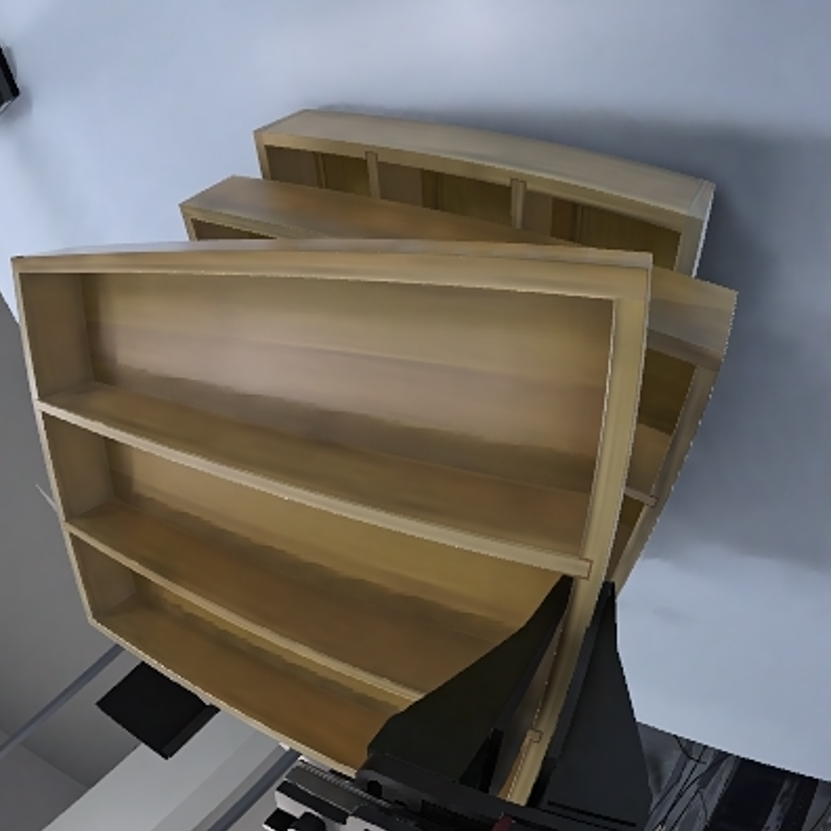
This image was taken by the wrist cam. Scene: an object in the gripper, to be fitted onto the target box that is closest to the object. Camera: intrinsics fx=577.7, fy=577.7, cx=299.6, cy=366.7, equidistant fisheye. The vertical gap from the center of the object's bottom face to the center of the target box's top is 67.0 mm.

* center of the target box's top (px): (398,443)
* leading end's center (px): (289,502)
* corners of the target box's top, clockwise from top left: (177,203), (726,354), (586,651), (262,472)
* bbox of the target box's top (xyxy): [177, 203, 726, 651]
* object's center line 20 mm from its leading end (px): (258,524)
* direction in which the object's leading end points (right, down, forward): [0.58, -0.26, 0.77]
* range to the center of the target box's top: 28.3 cm
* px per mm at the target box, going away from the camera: 1.1
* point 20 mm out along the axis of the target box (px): (374,469)
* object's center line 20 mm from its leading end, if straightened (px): (256,535)
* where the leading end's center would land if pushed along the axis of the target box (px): (385,405)

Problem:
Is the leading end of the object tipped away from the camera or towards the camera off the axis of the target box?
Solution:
away

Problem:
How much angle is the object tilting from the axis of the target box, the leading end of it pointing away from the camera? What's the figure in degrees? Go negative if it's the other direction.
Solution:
23.0

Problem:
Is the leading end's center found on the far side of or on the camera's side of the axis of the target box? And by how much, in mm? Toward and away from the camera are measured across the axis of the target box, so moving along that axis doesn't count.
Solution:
15.7 mm to the camera's side

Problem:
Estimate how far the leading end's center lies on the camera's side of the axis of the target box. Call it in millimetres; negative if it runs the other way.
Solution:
15.7

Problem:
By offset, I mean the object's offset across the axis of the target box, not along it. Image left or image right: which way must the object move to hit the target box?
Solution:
Image right

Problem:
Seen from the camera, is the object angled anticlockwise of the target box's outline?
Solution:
Yes

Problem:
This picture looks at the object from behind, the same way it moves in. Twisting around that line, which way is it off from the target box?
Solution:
Counterclockwise.
